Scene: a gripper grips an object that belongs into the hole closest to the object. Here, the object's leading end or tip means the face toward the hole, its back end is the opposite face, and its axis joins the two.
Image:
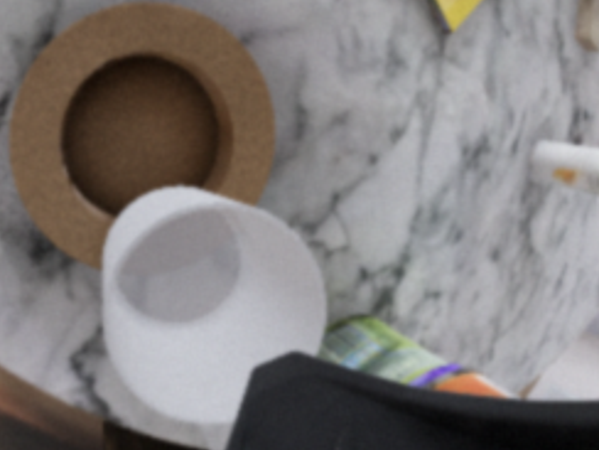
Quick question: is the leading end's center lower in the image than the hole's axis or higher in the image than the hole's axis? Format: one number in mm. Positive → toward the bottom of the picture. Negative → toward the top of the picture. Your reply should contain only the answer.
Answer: 35

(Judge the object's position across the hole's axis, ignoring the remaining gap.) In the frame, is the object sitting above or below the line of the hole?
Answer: Below

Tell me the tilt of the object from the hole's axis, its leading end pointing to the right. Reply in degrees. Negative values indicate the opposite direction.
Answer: 5.2

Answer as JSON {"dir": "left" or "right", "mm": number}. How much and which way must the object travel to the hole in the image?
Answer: {"dir": "left", "mm": 5}

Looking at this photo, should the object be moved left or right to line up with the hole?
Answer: It should be moved left.

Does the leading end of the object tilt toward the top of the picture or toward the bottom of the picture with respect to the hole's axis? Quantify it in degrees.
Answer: Down, 6.5°

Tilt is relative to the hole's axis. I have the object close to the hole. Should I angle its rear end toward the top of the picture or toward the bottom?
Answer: Bottom
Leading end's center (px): (178, 262)
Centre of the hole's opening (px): (150, 142)
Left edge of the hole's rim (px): (59, 151)
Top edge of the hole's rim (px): (147, 50)
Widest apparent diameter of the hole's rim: 180 px
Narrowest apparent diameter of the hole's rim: 172 px
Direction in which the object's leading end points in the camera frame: [-0.41, -0.13, 0.90]
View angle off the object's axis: 17.1°

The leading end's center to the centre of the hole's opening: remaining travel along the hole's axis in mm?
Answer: Hard to tell when looking along the axis: about 0 to 9 mm. A look from the side would settle it.
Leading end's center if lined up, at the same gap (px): (152, 143)
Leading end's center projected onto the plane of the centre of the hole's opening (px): (175, 258)
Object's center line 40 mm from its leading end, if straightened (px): (228, 325)
